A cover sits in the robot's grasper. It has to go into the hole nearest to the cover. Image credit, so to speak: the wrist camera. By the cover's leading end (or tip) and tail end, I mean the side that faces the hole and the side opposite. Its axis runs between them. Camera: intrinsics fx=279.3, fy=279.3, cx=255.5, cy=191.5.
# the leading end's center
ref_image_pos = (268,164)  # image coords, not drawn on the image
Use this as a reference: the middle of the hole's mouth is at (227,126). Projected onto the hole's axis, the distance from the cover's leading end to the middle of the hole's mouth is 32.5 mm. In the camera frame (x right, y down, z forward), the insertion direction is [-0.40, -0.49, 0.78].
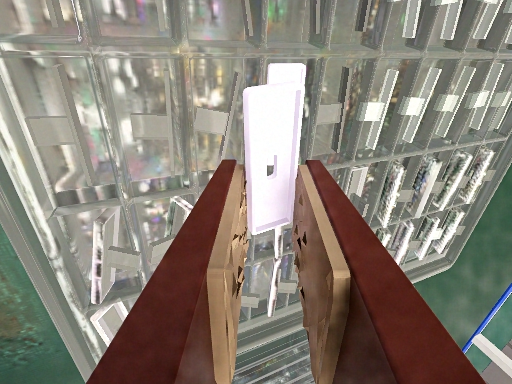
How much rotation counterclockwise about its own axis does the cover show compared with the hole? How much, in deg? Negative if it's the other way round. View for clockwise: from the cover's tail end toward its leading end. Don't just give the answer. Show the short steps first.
Across its leading end, its midline runs from (244,170) to (291,158)
Matched to the hole, that would run from (244,168) to (291,160)
So it's rolled about 5° counterclockwise
Final answer: 5
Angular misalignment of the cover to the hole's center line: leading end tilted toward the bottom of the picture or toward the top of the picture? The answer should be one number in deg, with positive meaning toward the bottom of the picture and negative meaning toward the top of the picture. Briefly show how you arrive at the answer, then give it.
Leading end at (268,164)
10 mm back along its center line: (290,187)
If it were straight, that would be at (290,184)
The difference has a component of 2.7 px toward the bottom of the picture
At about 4.24 px/mm, that's 2.7 / 4.24 = 0.6 mm
Its tail end leans asin(0.6 / 10) = 3° that way, so its leading end points toward the top of the picture
Final answer: -3
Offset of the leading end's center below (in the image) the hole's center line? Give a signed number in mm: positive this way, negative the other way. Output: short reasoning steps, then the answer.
Leading end at (268,164), hole at (227,126)
Gap along the axis ≈ 32.5 mm
Pushed straight in, it lands at (225,122)
Its miss has a component of 4.8 px toward the top of the picture
Scale that way ≈ 3.03 px/mm
Offset = 4.8 / 3.03 = 1.6 mm
Final answer: -1.6
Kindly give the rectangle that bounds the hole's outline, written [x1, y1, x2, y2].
[189, 56, 260, 187]
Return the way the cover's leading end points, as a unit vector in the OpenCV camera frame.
[-0.42, -0.54, 0.73]
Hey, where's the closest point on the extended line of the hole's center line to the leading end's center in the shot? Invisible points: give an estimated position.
(271,169)
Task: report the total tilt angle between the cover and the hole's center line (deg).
4
